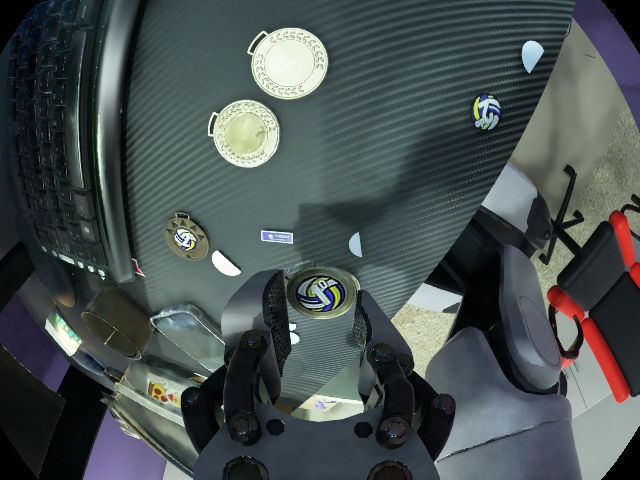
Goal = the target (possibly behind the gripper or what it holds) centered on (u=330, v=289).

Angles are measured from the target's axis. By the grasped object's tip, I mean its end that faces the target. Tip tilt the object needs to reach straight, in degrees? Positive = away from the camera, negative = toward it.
-5°

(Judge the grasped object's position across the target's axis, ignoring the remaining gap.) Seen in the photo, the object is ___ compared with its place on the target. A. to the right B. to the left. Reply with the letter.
B

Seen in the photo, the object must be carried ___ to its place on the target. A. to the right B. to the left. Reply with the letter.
A

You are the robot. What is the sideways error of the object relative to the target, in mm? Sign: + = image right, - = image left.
-7 mm

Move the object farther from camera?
Yes
